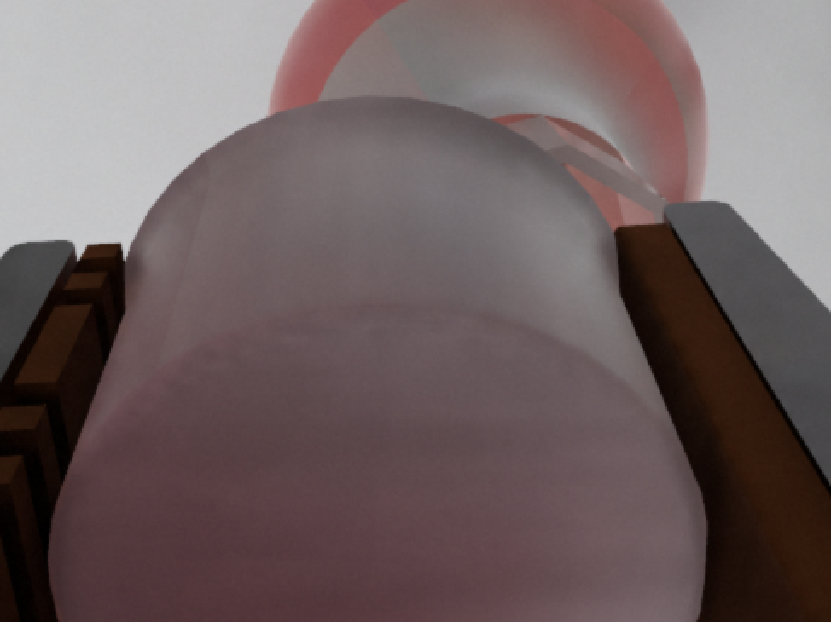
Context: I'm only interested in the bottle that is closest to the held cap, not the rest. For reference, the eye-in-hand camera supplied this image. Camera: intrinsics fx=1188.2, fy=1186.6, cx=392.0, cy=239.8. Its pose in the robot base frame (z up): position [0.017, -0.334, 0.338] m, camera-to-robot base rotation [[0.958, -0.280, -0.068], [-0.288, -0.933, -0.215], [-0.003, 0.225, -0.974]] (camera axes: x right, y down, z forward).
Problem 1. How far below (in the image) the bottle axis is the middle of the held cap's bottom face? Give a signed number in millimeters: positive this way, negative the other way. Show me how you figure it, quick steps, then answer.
Leading end at (375, 341), bottle at (544, 290)
Gap along the axis ≈ 24.5 mm
Pushed straight on, it lands at (380, 248)
Its miss has a component of 42.4 px toward the top of the picture
Scale that way ≈ 11.85 px/mm
Offset = 42.4 / 11.85 = 3.6 mm
Final answer: -3.6
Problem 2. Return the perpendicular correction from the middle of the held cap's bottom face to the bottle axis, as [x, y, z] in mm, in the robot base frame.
[11.8, -7.3, 0.0]
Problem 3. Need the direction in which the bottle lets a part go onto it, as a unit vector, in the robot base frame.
[0.00, 0.00, -1.00]
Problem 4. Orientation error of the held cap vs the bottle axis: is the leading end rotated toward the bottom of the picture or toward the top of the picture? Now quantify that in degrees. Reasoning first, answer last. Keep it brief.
Leading end at (375, 341)
20 mm back along its center line: (380, 564)
If it were straight, that would be at (367, 478)
The difference has a component of 91.1 px toward the bottom of the picture
At about 20.22 px/mm, that's 91.1 / 20.22 = 4.5 mm
Its tail end leans asin(4.5 / 20) = 13° that way, so its leading end points toward the top of the picture
Final answer: 13° up
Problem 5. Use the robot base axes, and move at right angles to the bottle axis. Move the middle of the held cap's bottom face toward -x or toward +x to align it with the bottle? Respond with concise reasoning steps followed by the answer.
Move to the right ≈ 13.4 mm, along [0.96, -0.29, 0.00]
Move toward the bottom of the picture ≈ 3.6 mm, along [-0.29, -0.96, 0.00]
x: 13.4 × 0.96 + 3.6 × -0.29 = 11.8 mm
Final answer: +x
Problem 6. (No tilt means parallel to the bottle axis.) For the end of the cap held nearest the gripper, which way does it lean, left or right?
right
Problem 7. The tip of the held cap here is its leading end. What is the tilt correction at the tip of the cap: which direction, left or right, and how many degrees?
Right, 2°
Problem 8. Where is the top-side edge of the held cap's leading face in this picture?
(375, 95)
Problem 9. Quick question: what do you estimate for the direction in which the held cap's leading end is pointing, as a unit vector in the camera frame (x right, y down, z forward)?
[-0.02, -0.44, 0.90]
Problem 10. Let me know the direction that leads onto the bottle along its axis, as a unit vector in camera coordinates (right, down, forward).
[0.00, -0.23, 0.97]
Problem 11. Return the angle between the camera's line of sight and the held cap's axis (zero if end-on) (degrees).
31
